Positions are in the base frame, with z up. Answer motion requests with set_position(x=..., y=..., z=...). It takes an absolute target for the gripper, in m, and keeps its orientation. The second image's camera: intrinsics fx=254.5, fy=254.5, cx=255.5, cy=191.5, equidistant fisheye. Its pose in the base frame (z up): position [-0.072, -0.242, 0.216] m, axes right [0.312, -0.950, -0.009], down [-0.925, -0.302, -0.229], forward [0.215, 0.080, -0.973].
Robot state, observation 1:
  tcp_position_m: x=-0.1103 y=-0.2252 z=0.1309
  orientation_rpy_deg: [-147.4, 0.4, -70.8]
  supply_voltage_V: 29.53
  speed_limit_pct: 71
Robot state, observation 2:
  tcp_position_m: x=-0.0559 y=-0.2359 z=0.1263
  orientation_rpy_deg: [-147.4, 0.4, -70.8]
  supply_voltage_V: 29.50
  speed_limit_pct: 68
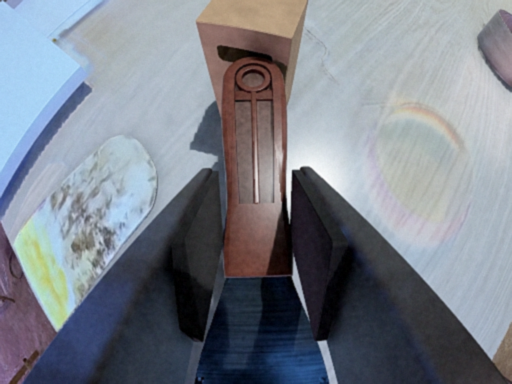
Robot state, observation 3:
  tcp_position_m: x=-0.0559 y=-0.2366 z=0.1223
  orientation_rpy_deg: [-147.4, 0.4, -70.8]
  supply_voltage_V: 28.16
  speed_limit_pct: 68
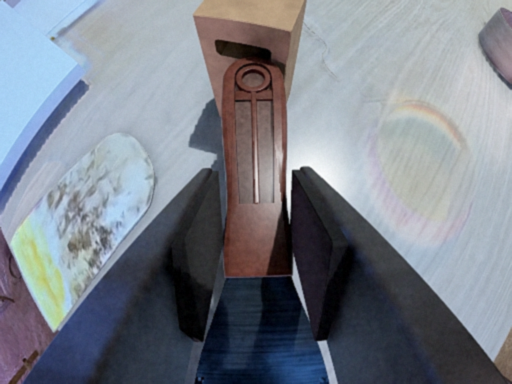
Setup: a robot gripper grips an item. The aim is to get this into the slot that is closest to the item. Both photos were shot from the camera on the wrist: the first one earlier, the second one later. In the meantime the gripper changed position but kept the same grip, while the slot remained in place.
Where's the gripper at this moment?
x=-0.0559 y=-0.2366 z=0.1223
